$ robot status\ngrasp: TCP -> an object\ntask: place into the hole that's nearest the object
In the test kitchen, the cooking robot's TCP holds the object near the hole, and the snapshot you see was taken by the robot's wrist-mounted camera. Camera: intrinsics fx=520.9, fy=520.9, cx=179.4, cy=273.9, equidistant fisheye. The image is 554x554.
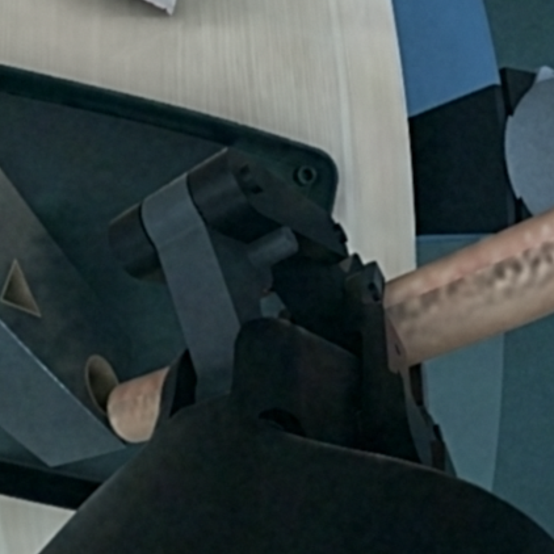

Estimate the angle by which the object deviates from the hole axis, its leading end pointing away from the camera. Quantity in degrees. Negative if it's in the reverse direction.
22
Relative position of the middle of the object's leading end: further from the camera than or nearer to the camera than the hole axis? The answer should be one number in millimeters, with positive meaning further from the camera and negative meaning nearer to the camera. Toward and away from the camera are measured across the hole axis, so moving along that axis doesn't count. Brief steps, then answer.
Leading end at (130, 412), hole at (104, 386)
Gap along the axis ≈ 15.1 mm
Pushed straight in, it lands at (102, 420)
Its miss has a component of 12.1 px nearer to the camera
Scale that way ≈ 0.96 px/mm
Offset = 12.1 / 0.96 = 12.6 mm
So: -12.6
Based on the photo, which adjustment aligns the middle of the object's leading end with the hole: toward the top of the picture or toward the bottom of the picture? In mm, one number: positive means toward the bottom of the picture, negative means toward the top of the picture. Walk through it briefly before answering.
Leading end at (130, 412), hole at (104, 386)
Gap along the axis ≈ 15.1 mm
Pushed straight in, it lands at (102, 420)
Its miss has a component of 32.6 px toward the bottom of the picture
Scale that way ≈ 2.05 px/mm
Offset = 32.6 / 2.05 = 15.9 mm
So: -15.9
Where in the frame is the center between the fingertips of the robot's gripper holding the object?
(373, 331)
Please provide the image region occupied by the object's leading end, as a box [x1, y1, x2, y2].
[106, 383, 152, 442]
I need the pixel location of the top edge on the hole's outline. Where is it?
(95, 358)
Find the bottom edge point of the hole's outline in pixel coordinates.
(113, 414)
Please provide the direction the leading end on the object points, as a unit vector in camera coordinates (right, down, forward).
[-0.71, 0.37, 0.59]
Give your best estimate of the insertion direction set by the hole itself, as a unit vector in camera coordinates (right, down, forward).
[-0.90, 0.36, 0.26]
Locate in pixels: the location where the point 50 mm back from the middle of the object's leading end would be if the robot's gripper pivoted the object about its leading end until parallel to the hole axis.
(230, 381)
